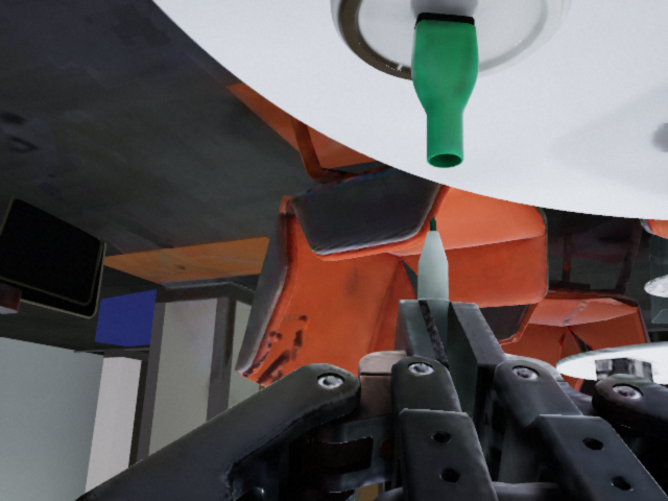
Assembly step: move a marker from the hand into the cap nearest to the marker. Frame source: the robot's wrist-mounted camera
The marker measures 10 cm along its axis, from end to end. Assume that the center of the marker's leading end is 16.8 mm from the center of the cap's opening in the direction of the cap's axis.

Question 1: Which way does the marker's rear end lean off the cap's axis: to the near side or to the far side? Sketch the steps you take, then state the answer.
Leading end at [433, 214]
20 mm back along its center line: [432, 284]
If it were straight, that would be at [433, 282]
The difference has a component of 1.5 px to the far side
At about 0.88 px/mm, that's 1.5 / 0.88 = 1.7 mm
Its rear end leans asin(1.7 / 20) = 5° that way, so its leading end points to the near side
Answer: Far side
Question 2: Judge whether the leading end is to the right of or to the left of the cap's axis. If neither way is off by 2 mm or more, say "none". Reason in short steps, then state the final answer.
Leading end at [433, 214], cap at [445, 160]
Gap along the axis ≈ 16.8 mm
Pushed straight in, it lands at [433, 161]
Its miss has a component of 12.2 px left
Scale that way ≈ 3.46 px/mm
Offset = 12.2 / 3.46 = 3.5 mm
Answer: Left
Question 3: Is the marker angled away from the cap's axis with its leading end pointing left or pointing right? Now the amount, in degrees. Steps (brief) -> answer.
Leading end at [433, 214]
20 mm back along its center line: [432, 284]
If it were straight, that would be at [433, 282]
The difference has a component of 0.4 px left
At about 3.64 px/mm, that's 0.4 / 3.64 = 0.1 mm
Its rear end leans asin(0.1 / 20) = 0° that way
Answer: 0 degrees
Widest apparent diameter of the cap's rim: 32 px
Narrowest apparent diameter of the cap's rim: 14 px
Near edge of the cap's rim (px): [445, 153]
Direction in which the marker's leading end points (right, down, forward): [0.04, -0.98, 0.21]
